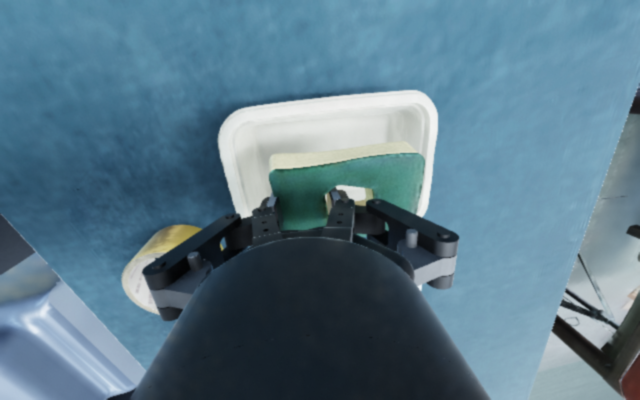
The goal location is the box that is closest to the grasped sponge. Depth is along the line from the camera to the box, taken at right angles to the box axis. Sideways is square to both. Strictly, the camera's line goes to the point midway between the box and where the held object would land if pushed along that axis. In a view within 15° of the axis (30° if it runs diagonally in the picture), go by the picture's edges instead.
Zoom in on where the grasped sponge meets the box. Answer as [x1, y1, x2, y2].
[180, 0, 530, 350]
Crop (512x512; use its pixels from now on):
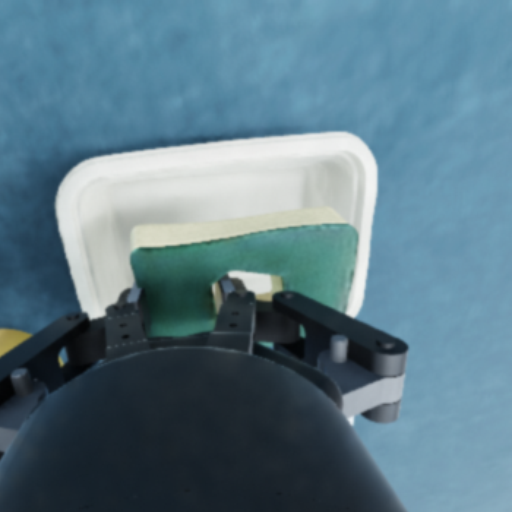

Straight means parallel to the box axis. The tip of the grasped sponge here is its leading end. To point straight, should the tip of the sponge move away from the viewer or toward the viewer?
away

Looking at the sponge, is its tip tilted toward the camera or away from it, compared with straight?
toward

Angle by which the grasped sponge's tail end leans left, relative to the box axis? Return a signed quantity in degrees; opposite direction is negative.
5.3

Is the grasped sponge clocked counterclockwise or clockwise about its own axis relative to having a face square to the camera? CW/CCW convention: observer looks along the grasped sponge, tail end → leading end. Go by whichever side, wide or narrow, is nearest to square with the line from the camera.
Clockwise

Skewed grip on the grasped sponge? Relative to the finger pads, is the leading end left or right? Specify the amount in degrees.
Can't tell exactly from this view: probably between 47.0° left and 28.0° right. I'd look again from closer, or from another side.

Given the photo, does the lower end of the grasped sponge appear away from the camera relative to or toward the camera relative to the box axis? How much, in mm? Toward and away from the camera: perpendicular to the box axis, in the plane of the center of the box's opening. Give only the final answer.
6.2 mm away

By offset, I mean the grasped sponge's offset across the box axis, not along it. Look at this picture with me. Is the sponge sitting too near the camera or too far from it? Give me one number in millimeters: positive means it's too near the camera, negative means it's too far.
-6.2 mm
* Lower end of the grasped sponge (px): (233, 274)
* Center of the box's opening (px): (227, 258)
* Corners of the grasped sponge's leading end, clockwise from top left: (126, 225), (336, 203), (321, 314), (148, 333)
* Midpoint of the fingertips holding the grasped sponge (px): (183, 295)
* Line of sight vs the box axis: 22.2°
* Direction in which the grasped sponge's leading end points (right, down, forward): [-0.08, -0.54, 0.84]
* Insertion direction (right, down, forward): [-0.12, -0.42, 0.90]
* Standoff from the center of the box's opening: 12.6 mm
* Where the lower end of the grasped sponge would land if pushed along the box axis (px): (230, 267)
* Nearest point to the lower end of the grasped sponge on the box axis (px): (231, 265)
